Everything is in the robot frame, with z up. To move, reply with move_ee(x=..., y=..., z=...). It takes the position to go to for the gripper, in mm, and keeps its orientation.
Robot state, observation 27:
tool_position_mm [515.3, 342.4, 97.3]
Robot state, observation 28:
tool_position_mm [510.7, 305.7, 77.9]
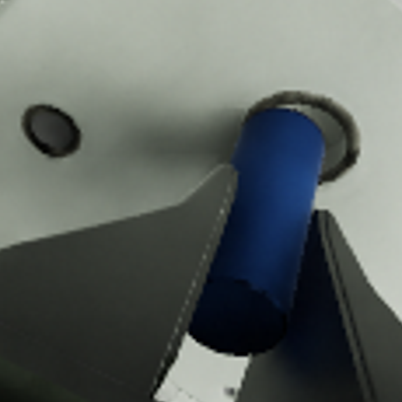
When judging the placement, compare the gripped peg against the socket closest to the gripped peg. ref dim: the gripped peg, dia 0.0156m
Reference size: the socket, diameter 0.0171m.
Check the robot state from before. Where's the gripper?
[510.7, 305.7, 77.9]

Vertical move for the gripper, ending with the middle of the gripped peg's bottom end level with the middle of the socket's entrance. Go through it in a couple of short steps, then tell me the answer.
Now at [510.7, 305.7, 77.9]
Move by [0.0, 0.0, -1.7]
x: 510.7 + 0.0 = 510.7
y: 305.7 + 0.0 = 305.7
z: 77.9 - 1.7 = 76.2
Final answer: move_ee(x=510.7, y=305.7, z=76.2)

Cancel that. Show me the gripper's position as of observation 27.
[515.3, 342.4, 97.3]
